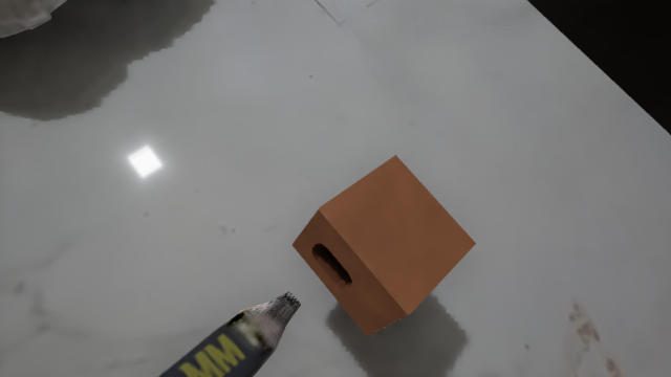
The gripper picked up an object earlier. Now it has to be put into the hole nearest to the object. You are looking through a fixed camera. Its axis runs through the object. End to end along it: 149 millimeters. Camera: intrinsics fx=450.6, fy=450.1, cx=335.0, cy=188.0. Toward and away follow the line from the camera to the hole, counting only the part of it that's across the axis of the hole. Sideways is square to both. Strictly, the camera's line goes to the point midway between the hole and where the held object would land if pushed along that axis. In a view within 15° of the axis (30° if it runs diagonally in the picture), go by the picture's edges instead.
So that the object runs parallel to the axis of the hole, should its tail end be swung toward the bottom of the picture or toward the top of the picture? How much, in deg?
up, 1°

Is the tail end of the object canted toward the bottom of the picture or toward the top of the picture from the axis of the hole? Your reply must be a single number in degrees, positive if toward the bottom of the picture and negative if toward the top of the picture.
+1

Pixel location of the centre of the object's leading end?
(295, 298)

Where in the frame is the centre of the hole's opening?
(331, 266)

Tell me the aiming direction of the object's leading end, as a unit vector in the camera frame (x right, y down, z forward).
[0.67, -0.49, 0.56]

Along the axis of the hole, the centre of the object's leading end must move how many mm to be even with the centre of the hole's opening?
14.0 mm

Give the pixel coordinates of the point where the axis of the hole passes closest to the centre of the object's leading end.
(293, 297)

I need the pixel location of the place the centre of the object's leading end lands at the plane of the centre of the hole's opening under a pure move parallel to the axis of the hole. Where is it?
(332, 267)

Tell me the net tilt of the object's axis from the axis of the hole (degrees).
2°
